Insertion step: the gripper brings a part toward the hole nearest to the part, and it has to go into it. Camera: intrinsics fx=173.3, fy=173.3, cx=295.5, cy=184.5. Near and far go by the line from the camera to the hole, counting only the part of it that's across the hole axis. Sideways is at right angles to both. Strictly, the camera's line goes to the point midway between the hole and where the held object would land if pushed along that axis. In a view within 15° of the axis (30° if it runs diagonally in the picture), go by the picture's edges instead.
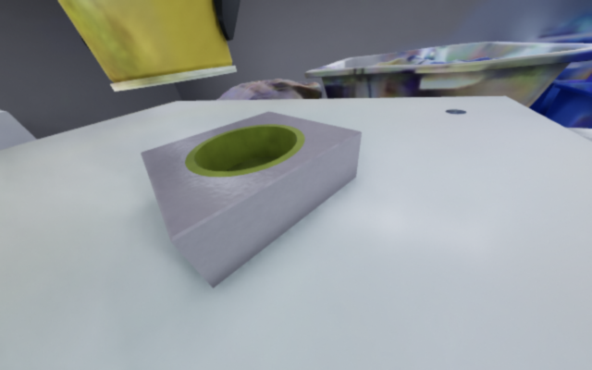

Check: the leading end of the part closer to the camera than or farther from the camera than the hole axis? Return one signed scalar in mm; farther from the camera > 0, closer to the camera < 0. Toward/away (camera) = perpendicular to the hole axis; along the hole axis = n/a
8.2
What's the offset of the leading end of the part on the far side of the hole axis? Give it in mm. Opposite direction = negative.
8.2
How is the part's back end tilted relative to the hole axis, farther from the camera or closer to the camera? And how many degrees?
1° farther
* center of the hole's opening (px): (247, 143)
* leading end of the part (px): (182, 80)
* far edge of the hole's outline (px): (238, 130)
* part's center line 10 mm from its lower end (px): (165, 43)
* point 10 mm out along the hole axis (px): (240, 119)
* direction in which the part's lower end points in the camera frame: [0.13, 0.80, 0.59]
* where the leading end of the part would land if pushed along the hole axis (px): (210, 146)
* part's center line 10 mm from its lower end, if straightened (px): (166, 43)
